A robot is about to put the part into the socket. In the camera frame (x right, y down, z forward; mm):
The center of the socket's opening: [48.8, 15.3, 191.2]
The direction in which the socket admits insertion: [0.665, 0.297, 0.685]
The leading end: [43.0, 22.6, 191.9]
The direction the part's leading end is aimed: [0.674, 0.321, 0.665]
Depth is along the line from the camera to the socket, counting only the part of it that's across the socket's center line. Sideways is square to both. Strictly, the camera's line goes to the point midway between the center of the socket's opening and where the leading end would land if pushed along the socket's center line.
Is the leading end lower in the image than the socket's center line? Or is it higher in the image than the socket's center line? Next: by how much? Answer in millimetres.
Lower, 9.0 mm

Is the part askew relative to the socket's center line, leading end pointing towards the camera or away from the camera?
Towards

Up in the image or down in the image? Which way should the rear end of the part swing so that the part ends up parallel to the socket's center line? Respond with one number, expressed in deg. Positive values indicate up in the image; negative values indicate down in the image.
-1

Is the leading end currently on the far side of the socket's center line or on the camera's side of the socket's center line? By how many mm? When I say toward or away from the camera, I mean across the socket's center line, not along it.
Far side, 1.9 mm
